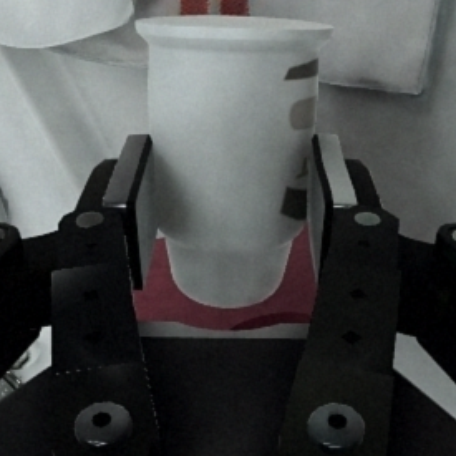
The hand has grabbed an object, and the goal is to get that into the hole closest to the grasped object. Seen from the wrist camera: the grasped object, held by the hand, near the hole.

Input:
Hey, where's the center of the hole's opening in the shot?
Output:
[273, 355]
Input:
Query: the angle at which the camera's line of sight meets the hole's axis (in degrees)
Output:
52°
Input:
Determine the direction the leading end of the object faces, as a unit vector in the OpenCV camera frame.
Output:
[-0.01, 0.88, 0.48]
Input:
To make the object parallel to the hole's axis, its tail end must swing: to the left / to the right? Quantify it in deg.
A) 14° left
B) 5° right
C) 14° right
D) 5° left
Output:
A
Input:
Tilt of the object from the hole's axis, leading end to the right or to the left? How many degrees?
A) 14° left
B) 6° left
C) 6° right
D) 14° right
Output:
A
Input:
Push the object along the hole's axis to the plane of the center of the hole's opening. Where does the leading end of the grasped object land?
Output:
[244, 363]
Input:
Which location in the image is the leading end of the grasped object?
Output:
[226, 290]
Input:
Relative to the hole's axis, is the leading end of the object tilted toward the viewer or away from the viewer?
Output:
toward
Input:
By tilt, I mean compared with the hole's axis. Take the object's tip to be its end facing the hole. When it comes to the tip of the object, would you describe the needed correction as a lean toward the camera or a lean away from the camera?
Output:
Away
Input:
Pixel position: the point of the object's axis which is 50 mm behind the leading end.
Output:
[232, 106]
